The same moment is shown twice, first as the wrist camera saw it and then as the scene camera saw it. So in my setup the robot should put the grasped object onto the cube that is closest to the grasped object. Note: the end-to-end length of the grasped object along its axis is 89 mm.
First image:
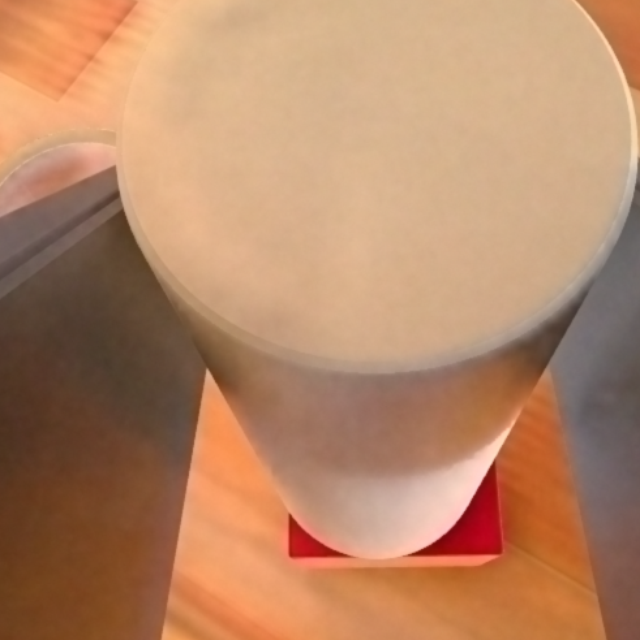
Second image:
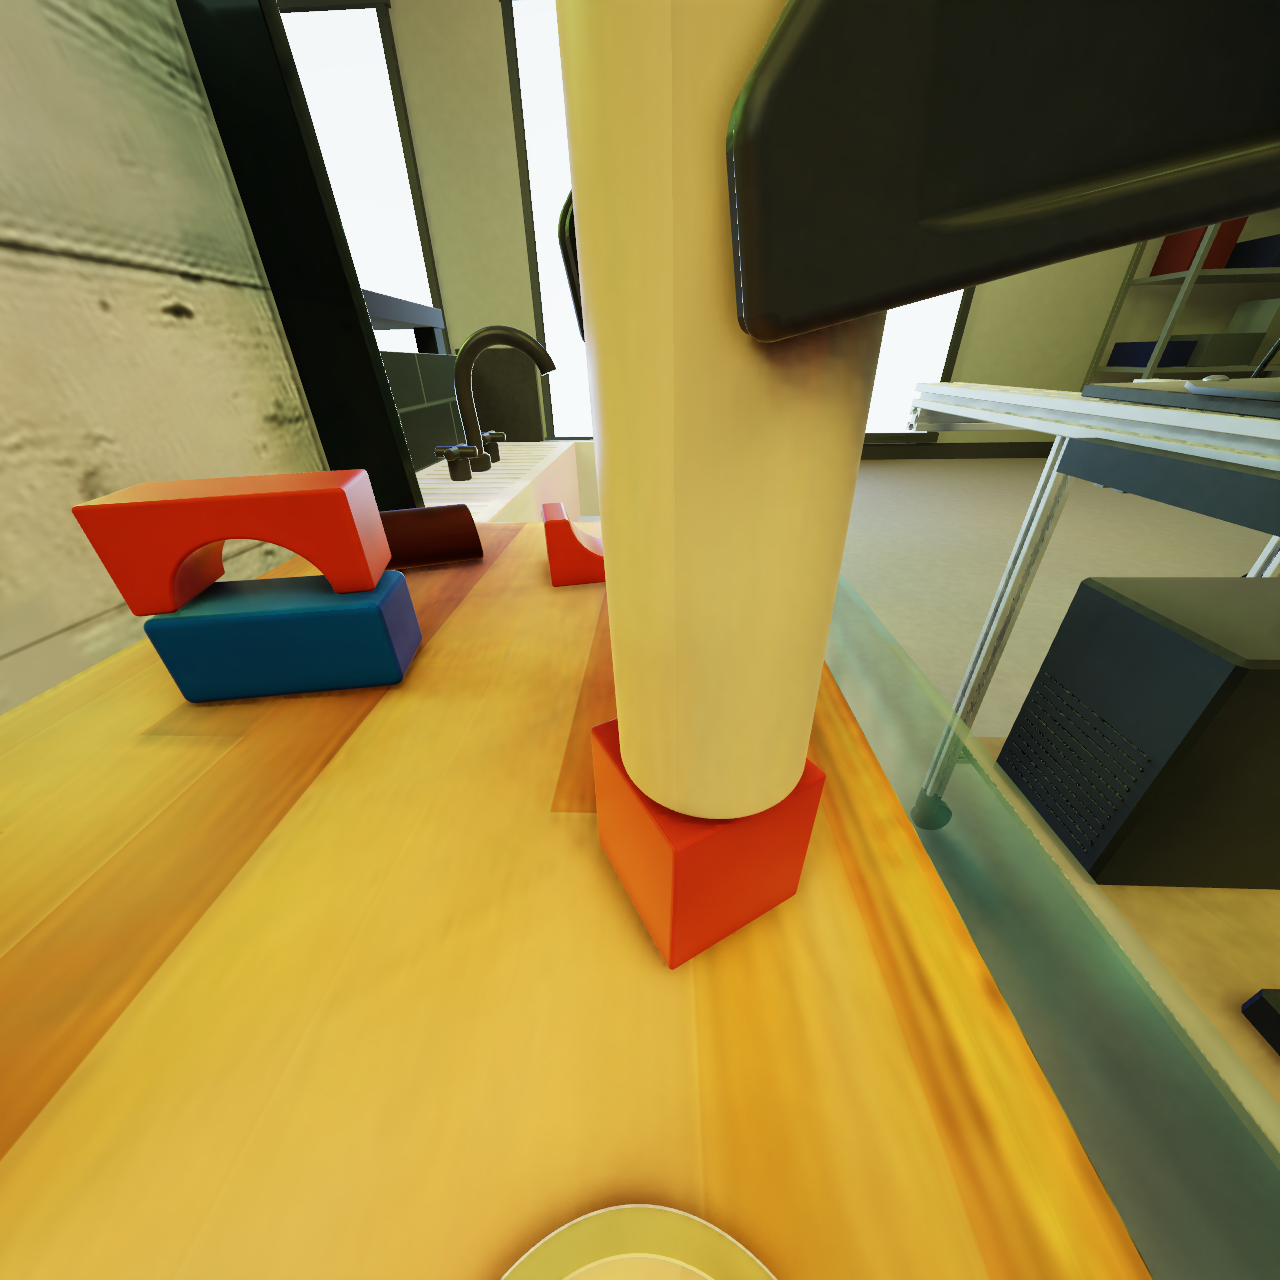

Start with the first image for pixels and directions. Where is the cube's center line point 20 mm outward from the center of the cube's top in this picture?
(394, 418)

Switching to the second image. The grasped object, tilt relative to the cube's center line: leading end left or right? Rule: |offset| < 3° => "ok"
ok

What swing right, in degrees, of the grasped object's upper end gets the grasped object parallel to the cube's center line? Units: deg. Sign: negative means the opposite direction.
1.3

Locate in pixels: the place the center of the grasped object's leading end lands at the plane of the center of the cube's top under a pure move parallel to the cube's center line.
(709, 756)

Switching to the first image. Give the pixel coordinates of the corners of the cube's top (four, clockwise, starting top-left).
(288, 349), (487, 345), (505, 556), (286, 559)

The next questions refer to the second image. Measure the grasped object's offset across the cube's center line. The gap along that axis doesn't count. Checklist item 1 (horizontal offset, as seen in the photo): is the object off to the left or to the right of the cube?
Right

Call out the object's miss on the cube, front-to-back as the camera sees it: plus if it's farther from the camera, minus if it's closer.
-2 mm

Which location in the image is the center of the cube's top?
(701, 748)

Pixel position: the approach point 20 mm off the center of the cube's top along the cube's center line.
(707, 644)

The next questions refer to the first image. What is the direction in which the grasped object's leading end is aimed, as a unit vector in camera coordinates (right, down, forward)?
[0.04, 0.48, 0.88]

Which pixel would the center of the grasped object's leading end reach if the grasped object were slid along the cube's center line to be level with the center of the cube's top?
(375, 448)

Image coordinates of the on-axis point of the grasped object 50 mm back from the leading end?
(374, 333)

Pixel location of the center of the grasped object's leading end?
(375, 446)

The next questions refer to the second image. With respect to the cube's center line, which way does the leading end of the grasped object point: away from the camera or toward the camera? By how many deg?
Away, 1.1°

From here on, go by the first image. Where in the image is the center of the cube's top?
(391, 447)

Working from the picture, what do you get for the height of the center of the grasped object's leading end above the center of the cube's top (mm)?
2 mm

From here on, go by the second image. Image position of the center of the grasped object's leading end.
(710, 747)
